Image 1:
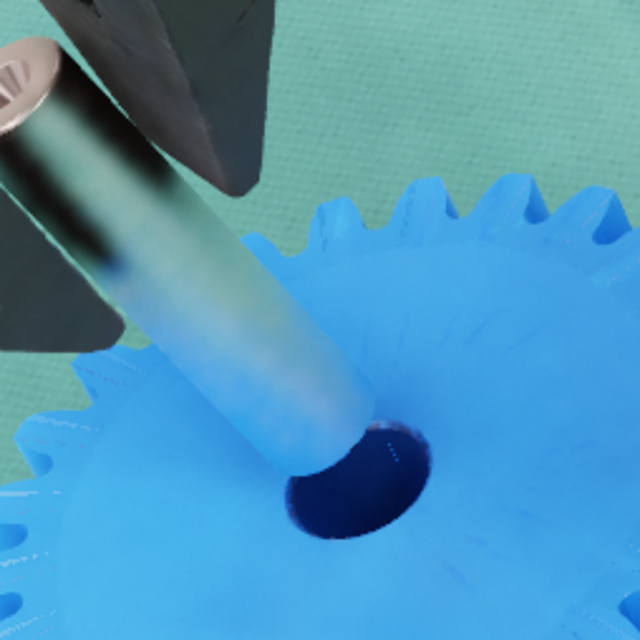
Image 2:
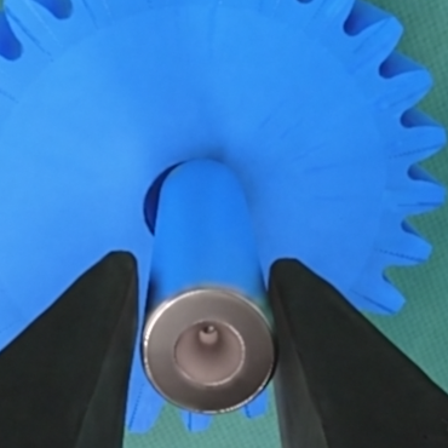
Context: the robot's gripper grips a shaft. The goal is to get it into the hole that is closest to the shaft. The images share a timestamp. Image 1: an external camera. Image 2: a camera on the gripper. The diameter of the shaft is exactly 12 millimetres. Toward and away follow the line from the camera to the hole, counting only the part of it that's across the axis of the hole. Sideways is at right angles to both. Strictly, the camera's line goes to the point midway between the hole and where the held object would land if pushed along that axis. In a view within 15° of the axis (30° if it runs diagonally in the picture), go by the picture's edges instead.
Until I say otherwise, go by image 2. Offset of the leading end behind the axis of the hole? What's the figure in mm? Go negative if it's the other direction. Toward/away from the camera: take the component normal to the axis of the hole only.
-3

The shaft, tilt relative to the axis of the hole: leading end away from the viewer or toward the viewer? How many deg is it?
12 degrees away

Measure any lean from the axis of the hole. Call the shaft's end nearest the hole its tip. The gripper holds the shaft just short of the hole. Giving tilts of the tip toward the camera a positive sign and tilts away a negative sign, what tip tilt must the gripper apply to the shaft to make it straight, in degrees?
+12°

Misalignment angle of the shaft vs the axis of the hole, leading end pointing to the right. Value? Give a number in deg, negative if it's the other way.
6
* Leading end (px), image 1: [324, 427]
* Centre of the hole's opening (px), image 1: [358, 479]
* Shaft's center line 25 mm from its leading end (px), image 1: [170, 262]
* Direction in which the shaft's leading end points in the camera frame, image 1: [0.52, 0.63, 0.57]
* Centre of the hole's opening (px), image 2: [192, 206]
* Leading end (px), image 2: [201, 199]
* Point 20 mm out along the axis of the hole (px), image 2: [220, 270]
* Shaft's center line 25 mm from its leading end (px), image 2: [204, 256]
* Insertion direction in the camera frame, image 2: [-0.16, -0.31, 0.94]
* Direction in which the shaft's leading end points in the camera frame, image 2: [0.03, -0.17, 0.99]
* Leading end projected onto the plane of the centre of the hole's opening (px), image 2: [195, 186]
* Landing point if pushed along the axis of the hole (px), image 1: [342, 461]
